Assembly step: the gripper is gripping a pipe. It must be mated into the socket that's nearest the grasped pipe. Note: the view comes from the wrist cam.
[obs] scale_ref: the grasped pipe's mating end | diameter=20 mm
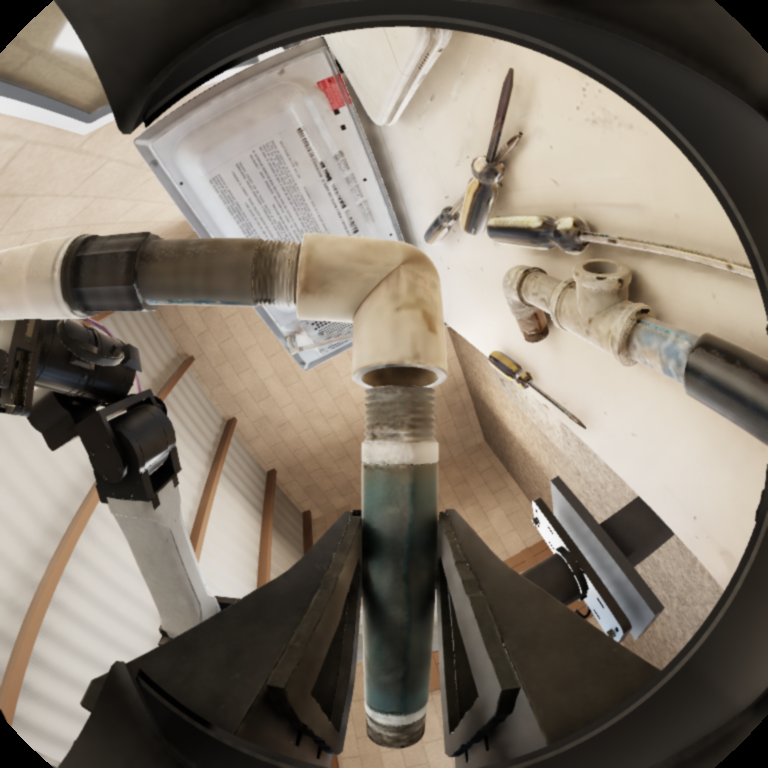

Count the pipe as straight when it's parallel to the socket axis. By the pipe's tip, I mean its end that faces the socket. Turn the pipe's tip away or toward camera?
away
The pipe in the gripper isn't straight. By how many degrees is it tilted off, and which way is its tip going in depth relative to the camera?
7.5°, tip toward the camera
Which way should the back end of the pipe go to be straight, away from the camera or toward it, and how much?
Toward the camera, 7.5 degrees.
